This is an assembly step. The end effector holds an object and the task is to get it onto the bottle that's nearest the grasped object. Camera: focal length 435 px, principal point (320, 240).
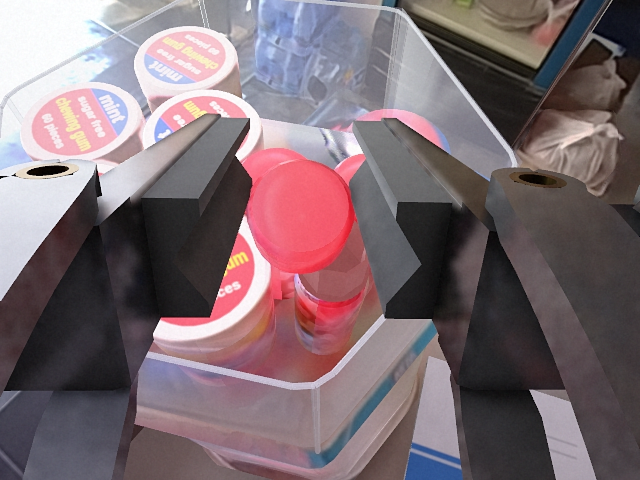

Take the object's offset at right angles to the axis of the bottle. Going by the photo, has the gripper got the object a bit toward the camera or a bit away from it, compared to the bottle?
A bit toward the camera, 3 mm.
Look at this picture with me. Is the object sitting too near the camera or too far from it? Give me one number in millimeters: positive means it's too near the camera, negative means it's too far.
+3 mm
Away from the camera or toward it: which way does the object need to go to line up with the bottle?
away
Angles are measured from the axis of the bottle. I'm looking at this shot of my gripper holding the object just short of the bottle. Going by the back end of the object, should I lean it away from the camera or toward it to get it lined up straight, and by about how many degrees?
Away from the camera, 14°
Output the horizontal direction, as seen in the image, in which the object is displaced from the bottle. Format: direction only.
left
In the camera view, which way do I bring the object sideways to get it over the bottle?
To the right
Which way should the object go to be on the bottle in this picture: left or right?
right
